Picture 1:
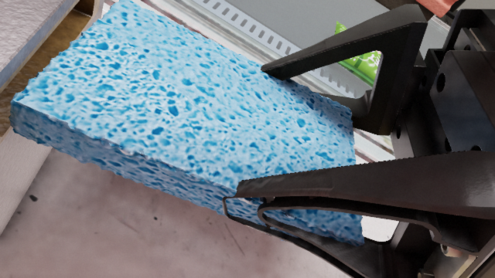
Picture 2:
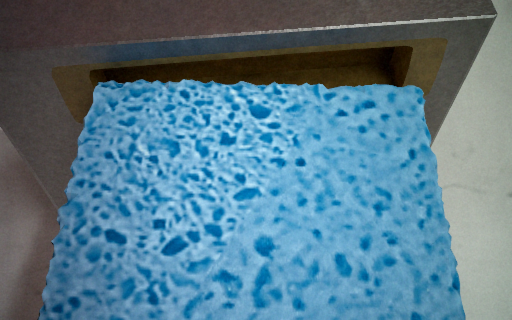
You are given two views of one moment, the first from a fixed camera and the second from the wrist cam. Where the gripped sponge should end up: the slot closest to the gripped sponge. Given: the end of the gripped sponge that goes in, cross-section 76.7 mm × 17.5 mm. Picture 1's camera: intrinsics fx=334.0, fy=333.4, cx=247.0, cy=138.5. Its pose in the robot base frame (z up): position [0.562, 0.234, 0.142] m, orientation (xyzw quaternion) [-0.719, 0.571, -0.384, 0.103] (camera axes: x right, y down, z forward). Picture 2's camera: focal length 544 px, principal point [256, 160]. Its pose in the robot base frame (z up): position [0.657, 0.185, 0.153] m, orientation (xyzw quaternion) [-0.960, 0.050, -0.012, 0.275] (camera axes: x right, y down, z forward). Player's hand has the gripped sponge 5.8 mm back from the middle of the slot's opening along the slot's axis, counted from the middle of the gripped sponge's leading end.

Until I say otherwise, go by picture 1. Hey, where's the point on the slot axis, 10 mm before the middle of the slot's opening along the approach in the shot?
[85, 57]
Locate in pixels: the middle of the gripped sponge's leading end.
[73, 52]
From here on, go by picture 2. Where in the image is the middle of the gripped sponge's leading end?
[259, 100]
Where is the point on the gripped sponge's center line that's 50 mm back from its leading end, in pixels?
[255, 300]
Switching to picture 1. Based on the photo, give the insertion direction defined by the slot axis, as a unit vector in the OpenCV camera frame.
[-0.90, -0.33, -0.29]
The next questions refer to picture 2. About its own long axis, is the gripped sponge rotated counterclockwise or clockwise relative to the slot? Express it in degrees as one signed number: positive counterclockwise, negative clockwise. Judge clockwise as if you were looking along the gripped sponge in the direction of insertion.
0
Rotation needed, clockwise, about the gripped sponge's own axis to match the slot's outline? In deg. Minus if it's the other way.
0
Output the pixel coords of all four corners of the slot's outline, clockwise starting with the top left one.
[85, 68], [417, 44], [399, 94], [104, 117]
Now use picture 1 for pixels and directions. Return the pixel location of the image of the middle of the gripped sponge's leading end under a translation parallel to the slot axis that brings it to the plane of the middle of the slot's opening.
[57, 45]
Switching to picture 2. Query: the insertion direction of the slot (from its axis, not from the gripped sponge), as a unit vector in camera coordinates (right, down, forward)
[-0.10, -0.84, 0.53]
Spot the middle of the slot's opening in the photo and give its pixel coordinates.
[254, 82]
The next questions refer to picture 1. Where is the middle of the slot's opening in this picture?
[56, 46]
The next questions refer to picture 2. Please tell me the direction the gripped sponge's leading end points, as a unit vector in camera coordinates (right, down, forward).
[0.02, -0.83, 0.55]
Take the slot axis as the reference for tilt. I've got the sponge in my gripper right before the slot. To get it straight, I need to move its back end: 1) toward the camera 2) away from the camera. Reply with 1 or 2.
2
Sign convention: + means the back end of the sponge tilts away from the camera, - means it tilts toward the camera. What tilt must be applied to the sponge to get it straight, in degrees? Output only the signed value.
+2
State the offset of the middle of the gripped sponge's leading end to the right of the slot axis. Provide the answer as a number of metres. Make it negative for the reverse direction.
0.0005
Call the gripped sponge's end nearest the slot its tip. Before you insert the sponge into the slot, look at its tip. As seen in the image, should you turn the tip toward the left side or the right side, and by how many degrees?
The left side, 7 degrees
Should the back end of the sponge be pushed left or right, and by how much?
Right, 7°
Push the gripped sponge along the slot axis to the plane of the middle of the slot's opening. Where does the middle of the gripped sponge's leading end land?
[256, 82]
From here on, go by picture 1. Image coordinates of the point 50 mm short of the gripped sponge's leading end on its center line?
[197, 107]
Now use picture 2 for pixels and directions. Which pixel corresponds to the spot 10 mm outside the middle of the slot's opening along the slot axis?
[258, 114]
